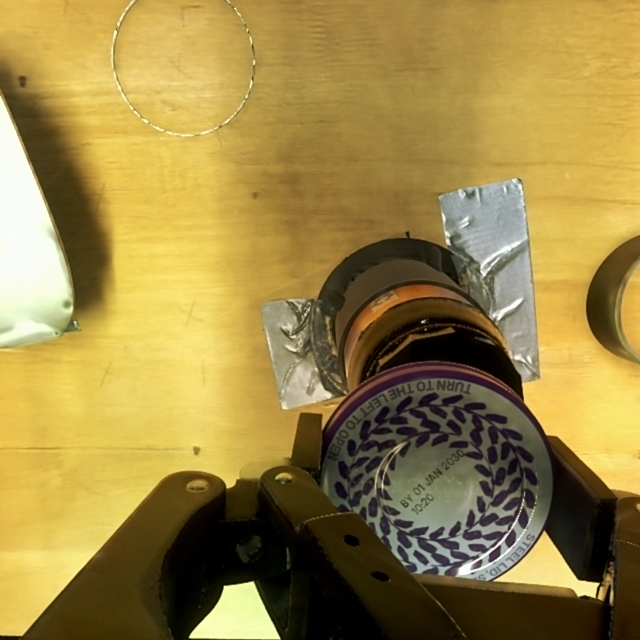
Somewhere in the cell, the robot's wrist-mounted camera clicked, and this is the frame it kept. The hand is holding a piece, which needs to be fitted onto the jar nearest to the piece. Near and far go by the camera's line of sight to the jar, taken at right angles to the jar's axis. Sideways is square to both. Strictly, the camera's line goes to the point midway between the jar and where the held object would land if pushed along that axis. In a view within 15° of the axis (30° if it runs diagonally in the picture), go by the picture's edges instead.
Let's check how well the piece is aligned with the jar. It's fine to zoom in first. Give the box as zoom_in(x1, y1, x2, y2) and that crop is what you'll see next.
zoom_in(250, 210, 630, 590)
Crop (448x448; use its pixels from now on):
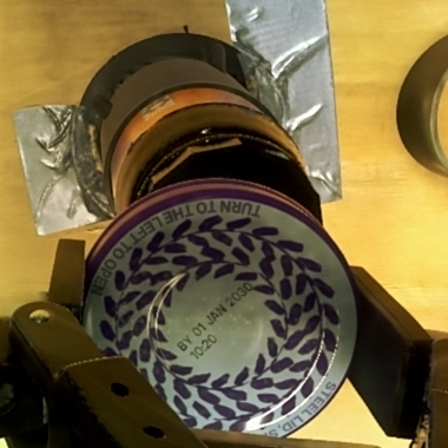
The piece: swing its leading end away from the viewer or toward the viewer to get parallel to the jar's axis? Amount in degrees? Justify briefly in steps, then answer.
If it were straight, the piece would be seen about 31° from end-on
It's seen about 28° from end-on
Its back end leans 31 - 28 = 3° toward the viewer, so its leading end points away from the viewer
Final answer: 3° toward
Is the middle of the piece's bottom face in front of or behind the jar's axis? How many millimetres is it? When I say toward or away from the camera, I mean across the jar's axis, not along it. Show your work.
Leading end at (211,310), jar at (230,235)
Gap along the axis ≈ 49.0 mm
Pushed straight on, it lands at (183,231)
Its miss has a component of 21.1 px toward the viewer
Scale that way ≈ 2.93 px/mm
Offset = 21.1 / 2.93 = 7.2 mm
Final answer: 7.2 mm in front
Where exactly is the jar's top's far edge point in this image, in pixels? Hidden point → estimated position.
(264,312)
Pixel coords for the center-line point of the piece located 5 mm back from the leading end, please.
(215,320)
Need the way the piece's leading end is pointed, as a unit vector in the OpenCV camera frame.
[0.03, -0.18, 0.98]
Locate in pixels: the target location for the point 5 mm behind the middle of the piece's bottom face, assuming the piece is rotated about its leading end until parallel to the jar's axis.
(215,321)
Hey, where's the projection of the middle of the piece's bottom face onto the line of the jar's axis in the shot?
(273,315)
